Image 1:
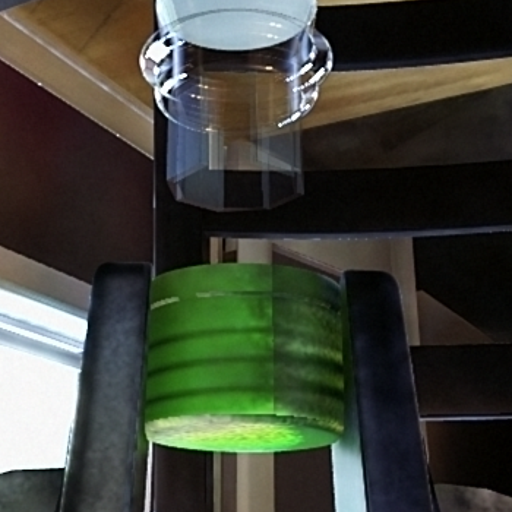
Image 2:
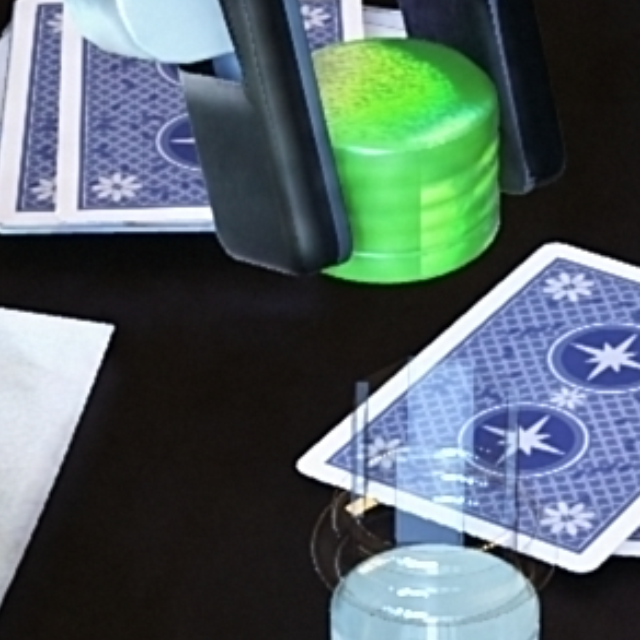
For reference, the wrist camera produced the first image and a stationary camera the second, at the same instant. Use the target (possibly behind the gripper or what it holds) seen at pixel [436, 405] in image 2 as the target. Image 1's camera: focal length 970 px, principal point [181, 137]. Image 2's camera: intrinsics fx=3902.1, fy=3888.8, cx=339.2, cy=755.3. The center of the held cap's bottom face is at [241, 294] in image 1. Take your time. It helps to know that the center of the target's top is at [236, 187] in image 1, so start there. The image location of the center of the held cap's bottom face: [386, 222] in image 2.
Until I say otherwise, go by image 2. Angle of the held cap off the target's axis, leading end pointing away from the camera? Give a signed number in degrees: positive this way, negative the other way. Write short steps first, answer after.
If it were straight, the held cap would be seen about 57° from end-on
It's seen about 58° from end-on
Its back end leans 58 - 57 = 1° away from the camera, so its leading end points toward the camera
=> -1
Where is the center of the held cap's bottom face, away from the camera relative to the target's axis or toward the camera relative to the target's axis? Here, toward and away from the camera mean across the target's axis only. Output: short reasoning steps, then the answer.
Image 2: leading end at [386, 222], target at [436, 405]
Image 1: leading end at [241, 294], target at [236, 187]
Let g be the gap along the axis, d the offset away from image 2's camera, and s the offset to the right in image 2
s ≈ -5.7 mm
In image 2 it looks 21.0 mm out along the axis: 0.81 g + 0.59 d = 21.0
In image 1 it looks 13.4 mm out along the axis: 0.93 g - 0.31 d + 0.21 s = 13.4
Solving: g = 18.9 mm, d = 9.6 mm
=> away
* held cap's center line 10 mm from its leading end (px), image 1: [241, 373]
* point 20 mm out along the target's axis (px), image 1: [237, 323]
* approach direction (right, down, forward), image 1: [0.02, -0.91, 0.42]
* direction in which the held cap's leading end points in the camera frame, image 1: [0.02, -0.90, 0.43]
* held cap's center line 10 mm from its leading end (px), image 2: [386, 147]
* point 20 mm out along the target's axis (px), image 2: [437, 261]
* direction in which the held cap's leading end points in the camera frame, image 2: [0.02, 0.76, 0.65]
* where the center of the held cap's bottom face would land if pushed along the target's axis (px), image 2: [387, 357]
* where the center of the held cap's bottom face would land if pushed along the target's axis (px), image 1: [240, 156]
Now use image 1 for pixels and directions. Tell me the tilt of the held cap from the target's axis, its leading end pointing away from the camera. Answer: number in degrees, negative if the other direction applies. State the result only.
+1
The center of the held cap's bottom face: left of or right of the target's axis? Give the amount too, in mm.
right, 0.6 mm
